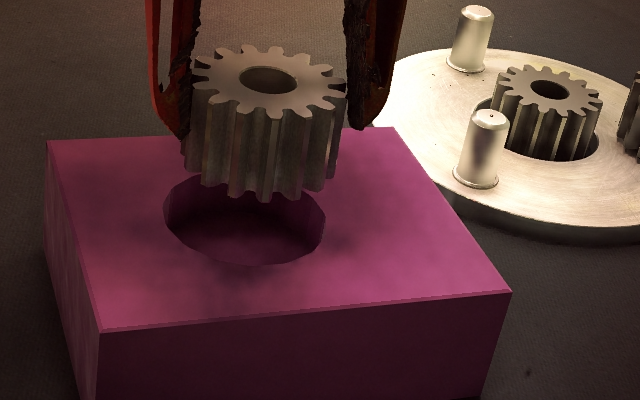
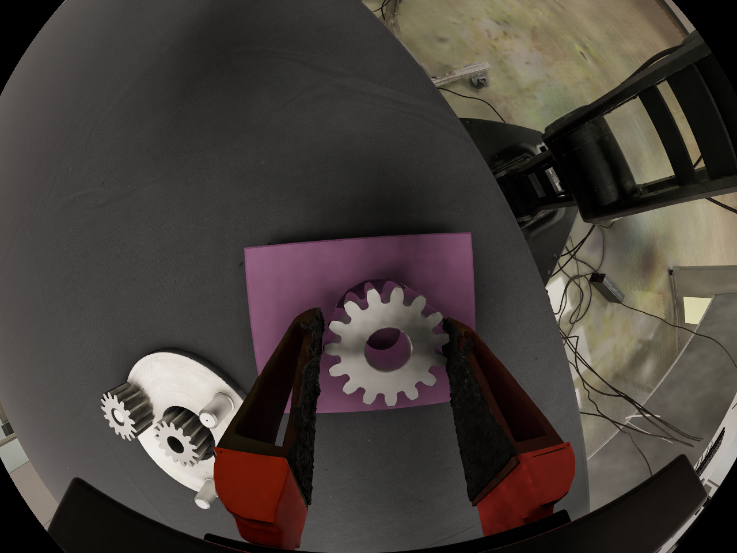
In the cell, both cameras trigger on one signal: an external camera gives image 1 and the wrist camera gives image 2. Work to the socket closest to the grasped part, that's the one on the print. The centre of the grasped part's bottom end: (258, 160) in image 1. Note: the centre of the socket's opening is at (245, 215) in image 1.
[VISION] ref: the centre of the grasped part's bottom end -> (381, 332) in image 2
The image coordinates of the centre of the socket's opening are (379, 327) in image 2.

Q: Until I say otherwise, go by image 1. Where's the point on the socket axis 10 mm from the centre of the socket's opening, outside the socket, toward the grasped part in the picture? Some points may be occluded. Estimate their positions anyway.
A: (249, 185)
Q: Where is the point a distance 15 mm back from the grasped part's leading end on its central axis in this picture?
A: (264, 112)
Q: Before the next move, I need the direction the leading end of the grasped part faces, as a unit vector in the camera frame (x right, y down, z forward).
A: [-0.13, 0.83, 0.53]
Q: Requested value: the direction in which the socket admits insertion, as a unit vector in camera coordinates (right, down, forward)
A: [-0.15, 0.82, 0.55]
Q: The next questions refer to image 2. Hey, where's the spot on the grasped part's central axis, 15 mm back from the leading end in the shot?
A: (385, 342)
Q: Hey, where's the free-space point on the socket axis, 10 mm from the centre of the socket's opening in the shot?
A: (381, 331)
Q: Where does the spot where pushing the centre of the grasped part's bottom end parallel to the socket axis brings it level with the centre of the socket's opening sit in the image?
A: (378, 322)
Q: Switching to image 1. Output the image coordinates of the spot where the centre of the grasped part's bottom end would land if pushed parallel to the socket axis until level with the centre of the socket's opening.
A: (249, 219)
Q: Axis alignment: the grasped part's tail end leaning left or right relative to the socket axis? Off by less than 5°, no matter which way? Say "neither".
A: neither
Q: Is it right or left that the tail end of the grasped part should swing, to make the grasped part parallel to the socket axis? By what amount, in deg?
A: 1° right
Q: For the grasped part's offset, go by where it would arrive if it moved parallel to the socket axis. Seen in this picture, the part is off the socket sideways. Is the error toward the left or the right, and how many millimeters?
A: Toward the right, 1 mm
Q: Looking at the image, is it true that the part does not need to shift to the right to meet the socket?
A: Yes
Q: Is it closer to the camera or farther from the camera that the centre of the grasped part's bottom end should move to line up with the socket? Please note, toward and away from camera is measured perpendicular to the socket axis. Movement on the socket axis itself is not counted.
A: farther
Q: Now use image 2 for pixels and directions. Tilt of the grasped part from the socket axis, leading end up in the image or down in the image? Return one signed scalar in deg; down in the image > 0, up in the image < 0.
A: -1
